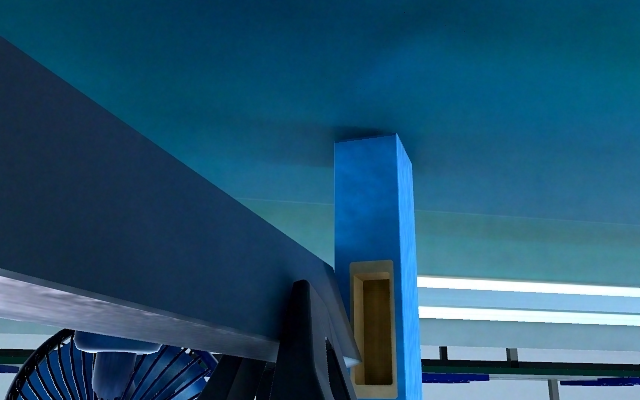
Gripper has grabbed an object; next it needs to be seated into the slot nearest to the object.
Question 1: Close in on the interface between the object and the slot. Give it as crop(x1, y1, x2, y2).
crop(80, 80, 400, 400)
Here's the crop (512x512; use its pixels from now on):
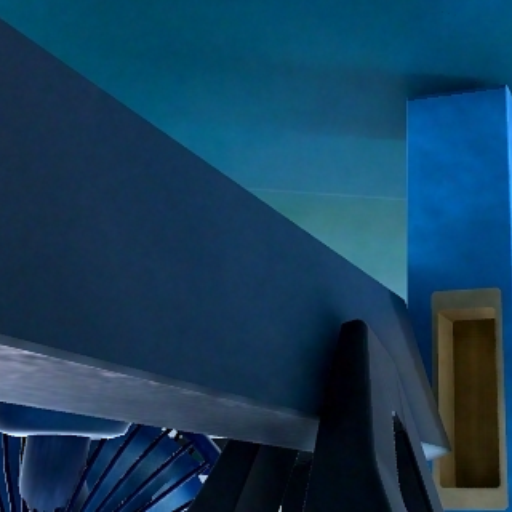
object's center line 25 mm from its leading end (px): (364, 362)

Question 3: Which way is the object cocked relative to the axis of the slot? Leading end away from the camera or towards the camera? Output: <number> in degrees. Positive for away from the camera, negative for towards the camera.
-1

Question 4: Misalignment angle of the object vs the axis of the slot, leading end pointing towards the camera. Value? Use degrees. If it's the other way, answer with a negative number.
1
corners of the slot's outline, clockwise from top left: (437, 310), (494, 306), (500, 488), (439, 488)
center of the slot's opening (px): (467, 395)

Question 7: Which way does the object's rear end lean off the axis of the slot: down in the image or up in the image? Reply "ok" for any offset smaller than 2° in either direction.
ok

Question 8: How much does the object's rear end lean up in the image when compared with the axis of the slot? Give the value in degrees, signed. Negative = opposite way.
1

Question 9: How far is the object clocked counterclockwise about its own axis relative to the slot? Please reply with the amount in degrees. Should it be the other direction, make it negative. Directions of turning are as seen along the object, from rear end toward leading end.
18

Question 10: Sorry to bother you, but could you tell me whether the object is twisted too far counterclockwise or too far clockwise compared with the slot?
Counterclockwise
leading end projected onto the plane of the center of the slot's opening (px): (407, 381)

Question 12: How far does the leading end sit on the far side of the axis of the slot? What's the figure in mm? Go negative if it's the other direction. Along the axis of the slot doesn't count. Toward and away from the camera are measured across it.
13.0

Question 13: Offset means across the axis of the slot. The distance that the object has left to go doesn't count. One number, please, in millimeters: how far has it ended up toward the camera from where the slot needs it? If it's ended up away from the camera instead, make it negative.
-13.0 mm
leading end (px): (406, 380)
